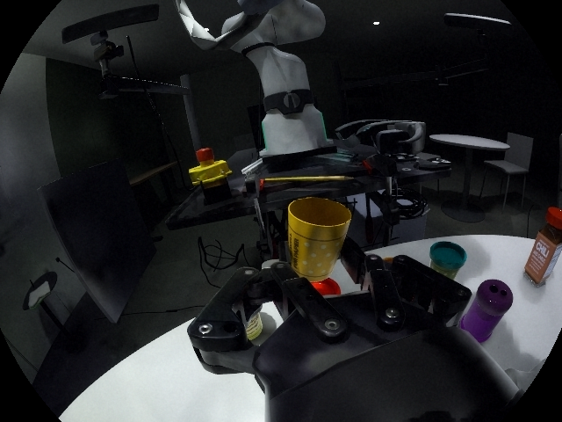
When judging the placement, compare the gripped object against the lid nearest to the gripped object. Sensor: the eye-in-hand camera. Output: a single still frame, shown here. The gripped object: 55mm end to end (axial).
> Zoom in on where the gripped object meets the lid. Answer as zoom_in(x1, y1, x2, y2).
zoom_in(230, 170, 390, 330)
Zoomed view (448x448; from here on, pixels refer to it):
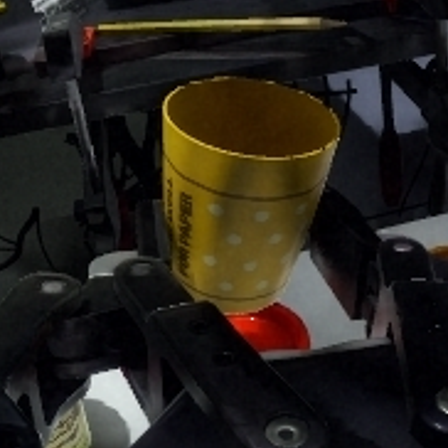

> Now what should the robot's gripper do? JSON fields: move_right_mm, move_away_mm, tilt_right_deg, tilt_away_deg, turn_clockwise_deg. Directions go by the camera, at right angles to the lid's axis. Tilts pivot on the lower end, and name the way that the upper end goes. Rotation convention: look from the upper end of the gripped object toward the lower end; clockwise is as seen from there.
{"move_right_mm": 1.0, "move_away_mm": 6.0, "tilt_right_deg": -13, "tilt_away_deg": 3, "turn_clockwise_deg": 0}

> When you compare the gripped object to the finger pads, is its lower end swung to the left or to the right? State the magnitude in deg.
4.1 degrees left

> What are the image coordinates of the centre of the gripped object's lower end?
(226, 274)

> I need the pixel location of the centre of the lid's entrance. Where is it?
(238, 343)

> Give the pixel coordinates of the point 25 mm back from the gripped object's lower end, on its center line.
(238, 208)

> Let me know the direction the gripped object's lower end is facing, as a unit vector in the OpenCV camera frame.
[-0.05, 0.89, 0.45]

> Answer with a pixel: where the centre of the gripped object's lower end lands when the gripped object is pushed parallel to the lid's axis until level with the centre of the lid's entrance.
(236, 356)
